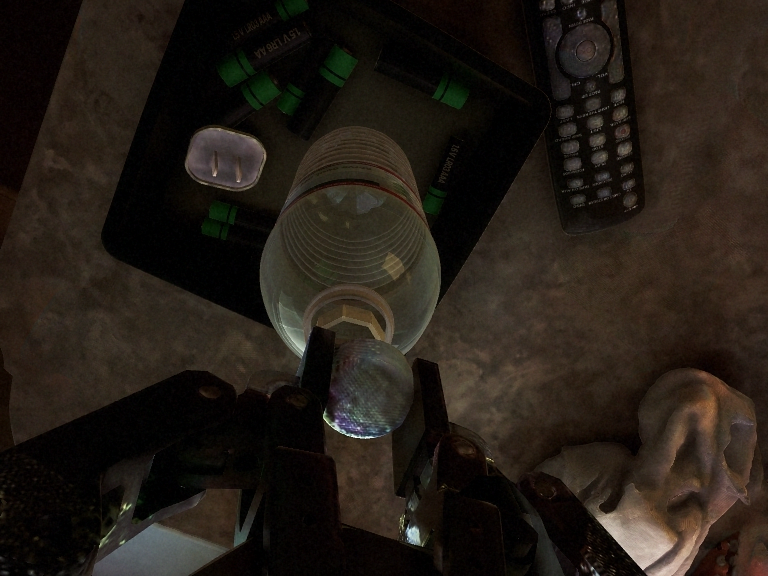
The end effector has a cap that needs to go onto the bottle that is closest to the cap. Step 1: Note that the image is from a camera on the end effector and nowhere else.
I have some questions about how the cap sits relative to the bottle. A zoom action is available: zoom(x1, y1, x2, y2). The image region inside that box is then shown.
zoom(260, 280, 460, 480)
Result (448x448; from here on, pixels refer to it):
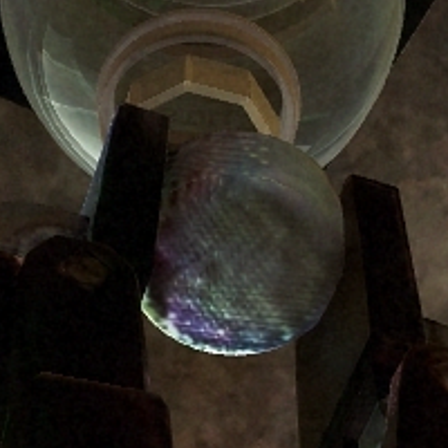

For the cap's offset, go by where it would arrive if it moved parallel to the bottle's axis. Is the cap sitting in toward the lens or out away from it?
out
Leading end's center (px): (236, 222)
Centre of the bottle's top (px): (196, 156)
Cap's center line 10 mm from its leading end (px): (235, 268)
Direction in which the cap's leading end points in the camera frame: [-0.01, -0.42, 0.91]
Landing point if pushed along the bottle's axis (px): (236, 201)
